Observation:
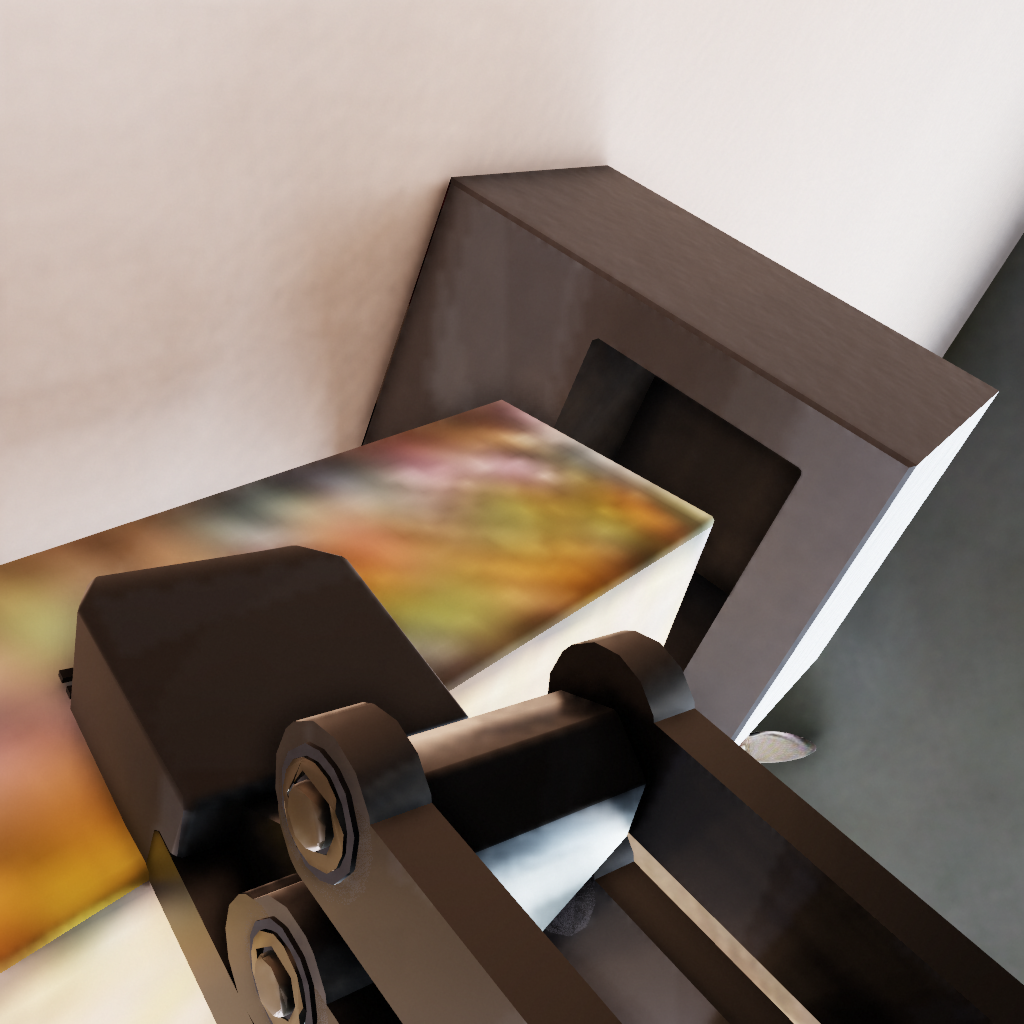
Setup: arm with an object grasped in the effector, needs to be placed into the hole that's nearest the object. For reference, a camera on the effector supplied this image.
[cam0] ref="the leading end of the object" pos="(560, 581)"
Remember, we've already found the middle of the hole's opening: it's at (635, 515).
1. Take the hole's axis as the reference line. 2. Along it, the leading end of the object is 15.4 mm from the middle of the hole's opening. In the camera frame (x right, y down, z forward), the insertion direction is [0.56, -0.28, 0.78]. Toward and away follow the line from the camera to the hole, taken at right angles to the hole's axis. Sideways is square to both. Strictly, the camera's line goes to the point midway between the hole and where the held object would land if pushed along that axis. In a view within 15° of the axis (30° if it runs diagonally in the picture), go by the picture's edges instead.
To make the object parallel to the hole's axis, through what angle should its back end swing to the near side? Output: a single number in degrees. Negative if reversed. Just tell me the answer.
1
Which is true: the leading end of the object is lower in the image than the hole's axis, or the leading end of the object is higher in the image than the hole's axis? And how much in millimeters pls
lower, 1.9 mm
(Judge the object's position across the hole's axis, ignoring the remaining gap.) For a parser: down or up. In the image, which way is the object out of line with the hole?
down
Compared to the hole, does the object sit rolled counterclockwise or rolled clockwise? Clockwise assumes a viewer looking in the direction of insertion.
counterclockwise
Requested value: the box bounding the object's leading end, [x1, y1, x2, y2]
[434, 397, 717, 760]
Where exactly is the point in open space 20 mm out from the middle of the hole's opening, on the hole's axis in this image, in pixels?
(548, 568)
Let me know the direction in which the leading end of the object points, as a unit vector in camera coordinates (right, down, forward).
[0.58, -0.27, 0.77]
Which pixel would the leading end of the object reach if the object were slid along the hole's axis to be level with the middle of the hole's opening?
(625, 540)
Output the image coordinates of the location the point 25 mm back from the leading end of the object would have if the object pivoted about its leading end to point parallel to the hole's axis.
(422, 668)
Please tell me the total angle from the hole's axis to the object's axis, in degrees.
2°
